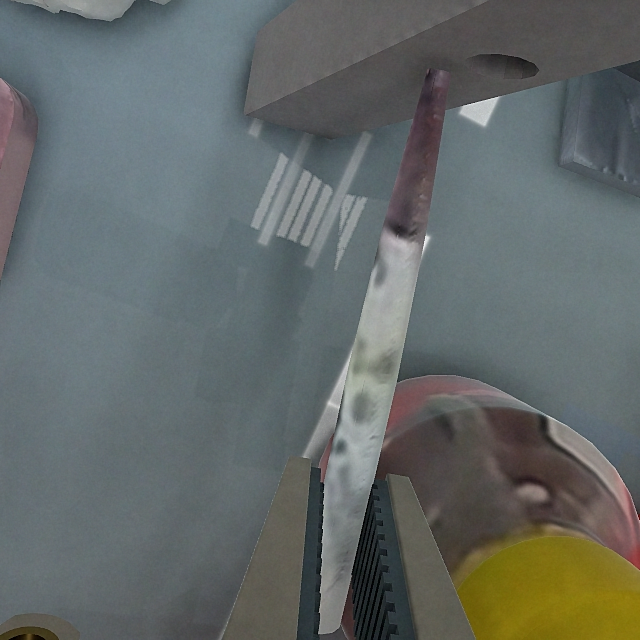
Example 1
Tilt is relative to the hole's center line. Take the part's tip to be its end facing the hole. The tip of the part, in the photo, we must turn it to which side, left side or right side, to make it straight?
left
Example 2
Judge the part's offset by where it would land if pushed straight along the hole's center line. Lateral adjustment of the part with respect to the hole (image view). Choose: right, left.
Right
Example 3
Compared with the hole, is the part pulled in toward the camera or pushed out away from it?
Pushed out
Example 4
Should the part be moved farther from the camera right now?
No
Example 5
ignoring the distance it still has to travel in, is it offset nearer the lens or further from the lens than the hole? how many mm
further from the lens, 1.4 mm
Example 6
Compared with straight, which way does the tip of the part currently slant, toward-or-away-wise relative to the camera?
Toward the camera
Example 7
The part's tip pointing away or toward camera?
toward
